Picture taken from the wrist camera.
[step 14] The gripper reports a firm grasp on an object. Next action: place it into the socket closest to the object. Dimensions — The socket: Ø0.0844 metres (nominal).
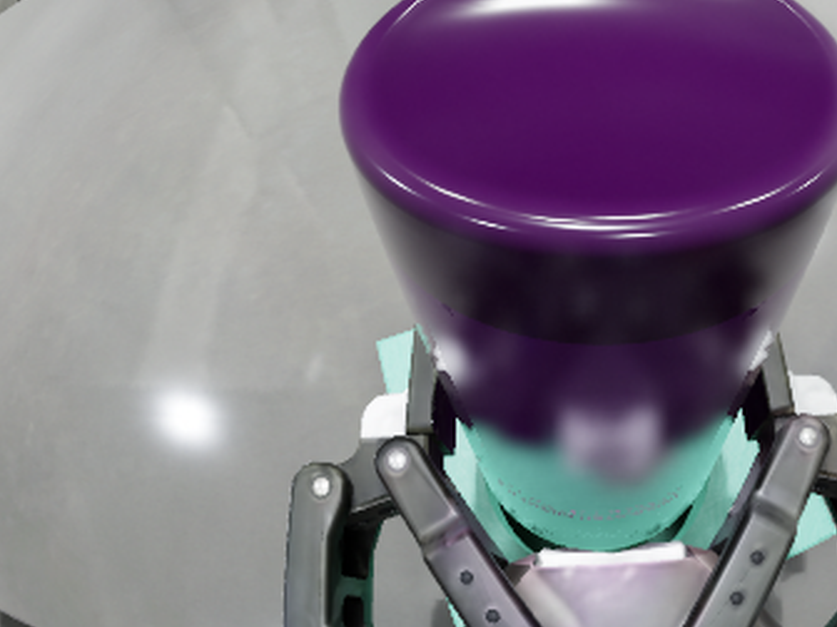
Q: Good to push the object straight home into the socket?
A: Not yet. Tilt the object's back end 5 deg toward the bottom of the picture, pivoting on its lower end. Shift the object 0.6 mm to the right and 7.9 mm toward the bottom of the picture. Then guide it straight in.
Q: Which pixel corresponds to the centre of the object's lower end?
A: (595,436)
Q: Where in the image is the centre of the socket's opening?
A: (597,460)
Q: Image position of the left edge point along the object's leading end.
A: (482,434)
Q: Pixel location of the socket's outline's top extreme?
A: (597,353)
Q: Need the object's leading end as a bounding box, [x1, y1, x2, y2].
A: [482, 335, 709, 550]
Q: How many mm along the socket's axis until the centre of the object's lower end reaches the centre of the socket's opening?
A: Unclear from nearly end-on: probably 0 to 18 mm. A side view would help.
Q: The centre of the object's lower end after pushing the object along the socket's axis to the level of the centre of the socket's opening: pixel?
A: (595,439)
